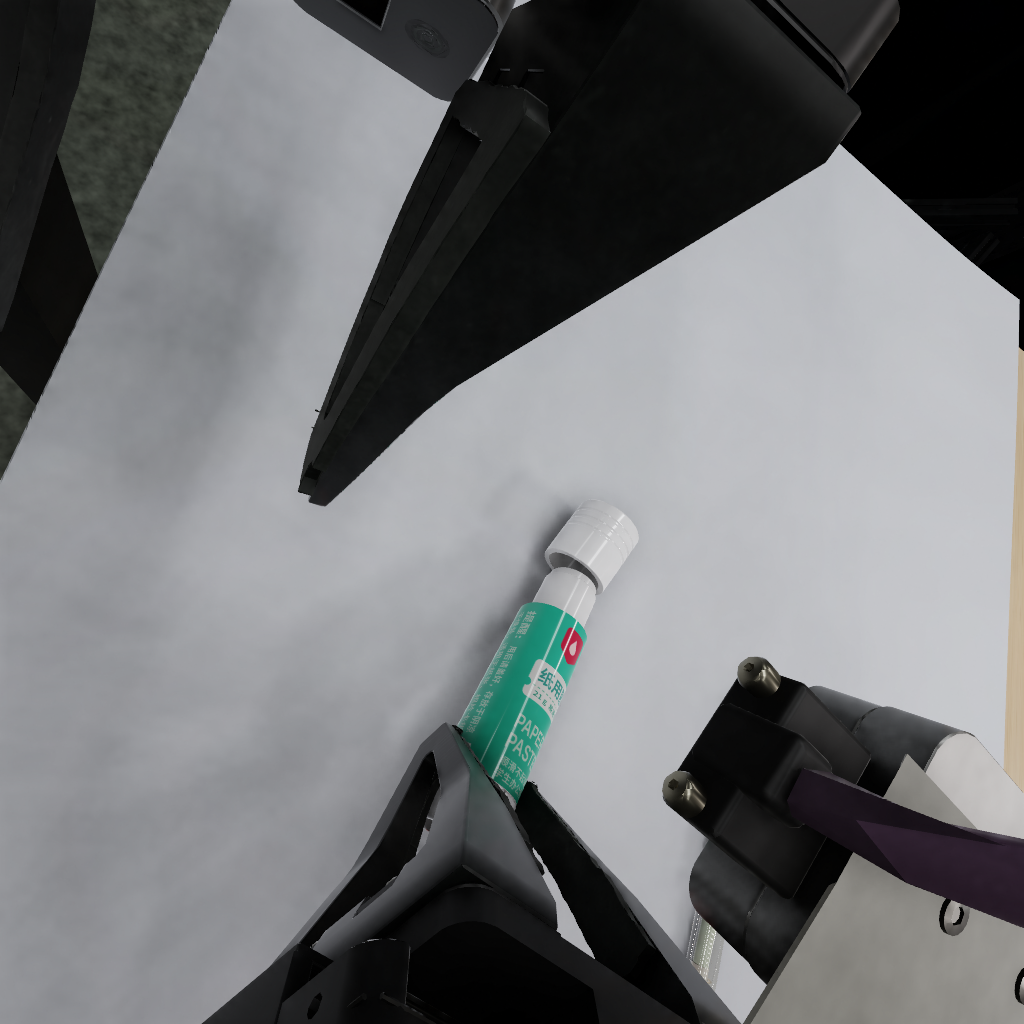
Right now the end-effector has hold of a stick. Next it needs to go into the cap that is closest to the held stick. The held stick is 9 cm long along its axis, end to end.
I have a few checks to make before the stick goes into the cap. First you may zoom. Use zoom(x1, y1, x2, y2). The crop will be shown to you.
zoom(390, 500, 680, 790)
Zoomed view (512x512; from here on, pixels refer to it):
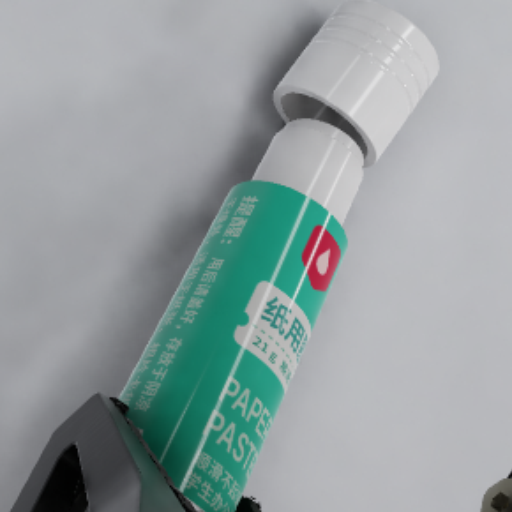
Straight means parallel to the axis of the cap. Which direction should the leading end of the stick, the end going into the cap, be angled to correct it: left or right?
right
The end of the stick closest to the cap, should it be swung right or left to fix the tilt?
It should be swung right.
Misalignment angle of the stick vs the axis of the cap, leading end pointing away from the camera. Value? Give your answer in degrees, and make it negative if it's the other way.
13
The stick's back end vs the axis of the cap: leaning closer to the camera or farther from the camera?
Closer
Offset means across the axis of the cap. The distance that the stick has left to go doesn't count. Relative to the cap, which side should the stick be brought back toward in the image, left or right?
Left
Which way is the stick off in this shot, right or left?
It's off to the right.
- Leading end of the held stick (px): [322, 148]
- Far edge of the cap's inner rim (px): [312, 143]
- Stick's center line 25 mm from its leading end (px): [274, 247]
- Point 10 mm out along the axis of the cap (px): [296, 165]
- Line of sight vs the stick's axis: 56 deg
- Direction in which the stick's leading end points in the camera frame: [0.42, -0.67, 0.61]
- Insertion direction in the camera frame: [0.58, -0.71, 0.40]
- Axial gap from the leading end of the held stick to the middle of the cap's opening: 3 mm
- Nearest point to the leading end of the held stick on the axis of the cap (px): [314, 140]
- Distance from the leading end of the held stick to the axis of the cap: 2 mm
